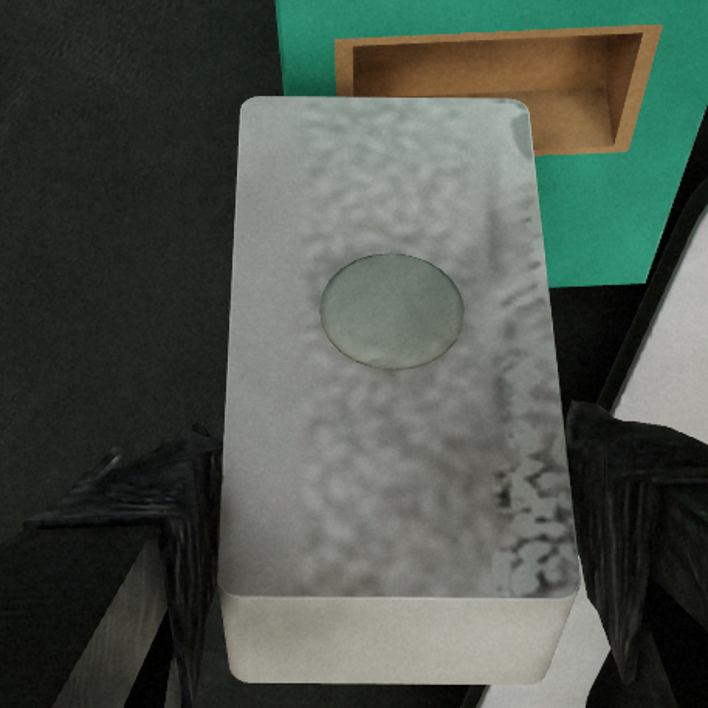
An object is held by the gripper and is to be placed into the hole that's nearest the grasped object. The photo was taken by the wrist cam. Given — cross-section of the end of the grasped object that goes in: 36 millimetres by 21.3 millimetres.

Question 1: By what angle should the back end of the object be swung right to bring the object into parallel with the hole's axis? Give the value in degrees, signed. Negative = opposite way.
1
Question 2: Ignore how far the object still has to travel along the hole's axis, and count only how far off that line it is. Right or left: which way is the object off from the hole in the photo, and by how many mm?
Left, 15 mm
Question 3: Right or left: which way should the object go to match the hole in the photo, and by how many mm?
Right, 15 mm
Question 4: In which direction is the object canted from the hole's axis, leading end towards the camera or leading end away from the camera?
away
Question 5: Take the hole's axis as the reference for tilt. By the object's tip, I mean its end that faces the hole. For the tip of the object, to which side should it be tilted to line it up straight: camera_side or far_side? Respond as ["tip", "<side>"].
["tip", "camera_side"]
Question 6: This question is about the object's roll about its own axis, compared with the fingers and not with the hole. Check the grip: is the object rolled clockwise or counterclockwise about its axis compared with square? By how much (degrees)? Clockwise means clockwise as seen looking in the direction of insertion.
1° clockwise
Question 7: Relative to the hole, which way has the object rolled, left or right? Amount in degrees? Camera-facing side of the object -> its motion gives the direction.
2° right
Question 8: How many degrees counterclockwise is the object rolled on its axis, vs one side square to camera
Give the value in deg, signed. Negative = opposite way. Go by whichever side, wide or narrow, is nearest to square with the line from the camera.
-3
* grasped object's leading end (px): (381, 159)
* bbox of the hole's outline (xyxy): [352, 32, 643, 158]
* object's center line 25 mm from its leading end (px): (384, 307)
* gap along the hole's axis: 9 mm
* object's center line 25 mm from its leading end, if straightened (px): (391, 322)
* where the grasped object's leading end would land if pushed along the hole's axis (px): (378, 107)
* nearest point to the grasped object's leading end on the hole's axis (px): (495, 151)
